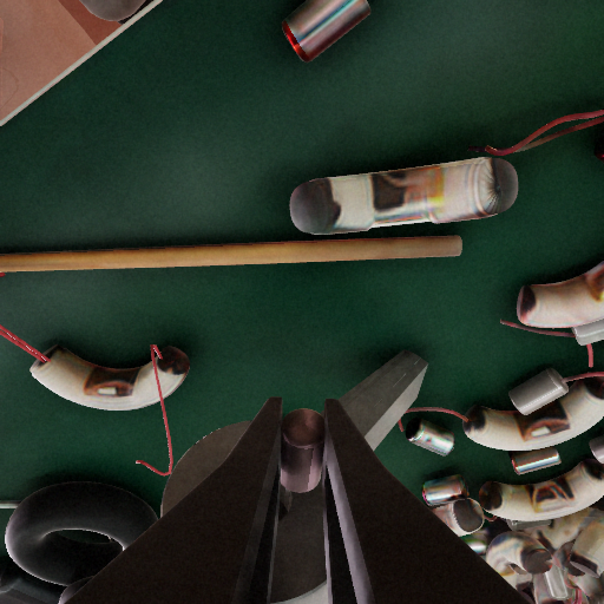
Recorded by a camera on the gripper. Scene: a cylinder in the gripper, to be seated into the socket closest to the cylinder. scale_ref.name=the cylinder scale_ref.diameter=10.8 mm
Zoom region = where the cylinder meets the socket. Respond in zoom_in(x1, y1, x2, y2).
zoom_in(170, 400, 370, 600)
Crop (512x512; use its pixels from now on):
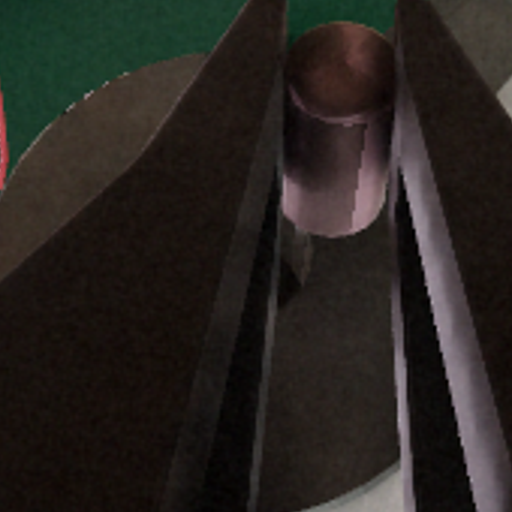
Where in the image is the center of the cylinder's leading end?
(329, 189)
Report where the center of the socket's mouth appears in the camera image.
(237, 248)
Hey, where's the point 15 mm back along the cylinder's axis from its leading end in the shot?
(342, 90)
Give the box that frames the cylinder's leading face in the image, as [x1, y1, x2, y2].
[274, 143, 384, 239]
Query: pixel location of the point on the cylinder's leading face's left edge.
(274, 184)
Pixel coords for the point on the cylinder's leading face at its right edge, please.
(384, 195)
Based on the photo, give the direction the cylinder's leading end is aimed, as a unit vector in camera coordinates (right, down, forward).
[-0.08, 0.81, 0.58]
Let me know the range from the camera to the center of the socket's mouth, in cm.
14.0 cm
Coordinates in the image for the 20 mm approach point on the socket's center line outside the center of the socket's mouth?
(245, 132)
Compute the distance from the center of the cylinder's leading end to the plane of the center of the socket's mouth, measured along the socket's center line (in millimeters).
12.7 mm
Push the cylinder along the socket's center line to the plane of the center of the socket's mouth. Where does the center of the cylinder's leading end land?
(319, 260)
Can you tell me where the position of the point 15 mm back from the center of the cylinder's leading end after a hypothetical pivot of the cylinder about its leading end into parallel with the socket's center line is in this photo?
(343, 94)
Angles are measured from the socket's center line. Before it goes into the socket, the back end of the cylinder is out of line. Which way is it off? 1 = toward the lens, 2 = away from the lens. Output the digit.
2
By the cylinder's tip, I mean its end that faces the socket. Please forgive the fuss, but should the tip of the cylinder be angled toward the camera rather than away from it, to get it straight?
No
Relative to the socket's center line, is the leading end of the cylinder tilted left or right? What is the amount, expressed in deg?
Right, 0.4°
